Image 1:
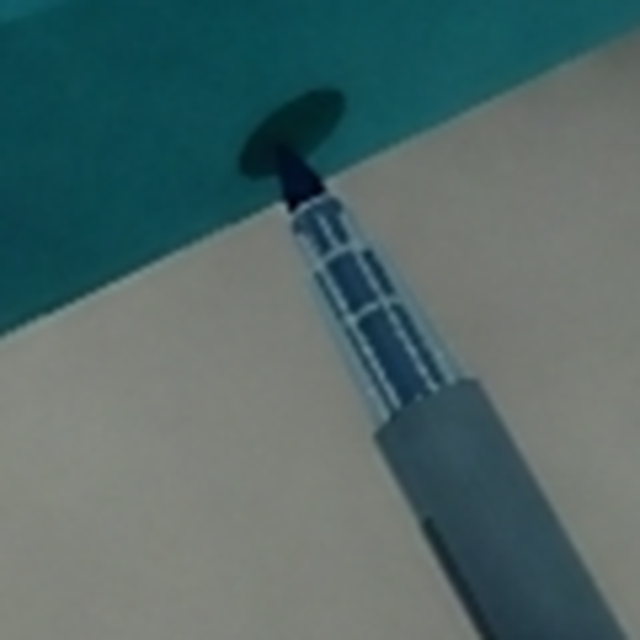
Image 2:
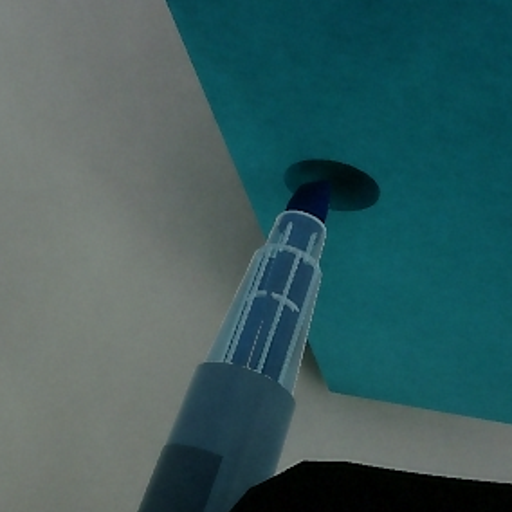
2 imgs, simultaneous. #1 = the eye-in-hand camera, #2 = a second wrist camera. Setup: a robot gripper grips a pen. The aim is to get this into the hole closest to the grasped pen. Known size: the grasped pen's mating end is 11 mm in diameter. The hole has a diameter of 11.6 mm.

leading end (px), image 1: (281, 153)
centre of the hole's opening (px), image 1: (292, 135)
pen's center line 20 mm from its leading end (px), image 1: (387, 341)
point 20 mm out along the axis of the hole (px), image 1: (422, 309)
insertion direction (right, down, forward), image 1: [-0.58, -0.80, 0.12]
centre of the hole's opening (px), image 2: (331, 186)
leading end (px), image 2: (316, 182)
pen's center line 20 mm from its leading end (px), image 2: (265, 329)
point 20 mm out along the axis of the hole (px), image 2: (296, 342)
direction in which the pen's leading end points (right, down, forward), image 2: [0.34, -0.78, 0.52]
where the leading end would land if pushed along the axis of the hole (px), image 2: (317, 179)
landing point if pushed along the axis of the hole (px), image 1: (279, 149)

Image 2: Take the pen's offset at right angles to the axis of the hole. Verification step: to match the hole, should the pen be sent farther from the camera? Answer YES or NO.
YES

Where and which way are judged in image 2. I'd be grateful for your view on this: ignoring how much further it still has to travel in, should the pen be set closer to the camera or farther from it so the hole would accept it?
farther

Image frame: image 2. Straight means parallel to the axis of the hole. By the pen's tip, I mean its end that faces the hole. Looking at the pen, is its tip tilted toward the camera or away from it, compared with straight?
away

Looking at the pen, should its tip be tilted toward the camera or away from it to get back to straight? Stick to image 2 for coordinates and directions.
toward

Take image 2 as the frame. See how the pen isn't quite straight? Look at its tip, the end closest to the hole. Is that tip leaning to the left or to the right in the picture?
Right

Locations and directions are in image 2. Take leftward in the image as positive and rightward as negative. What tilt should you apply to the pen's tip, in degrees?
5°

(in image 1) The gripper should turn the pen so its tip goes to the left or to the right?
So the tip goes to the left.
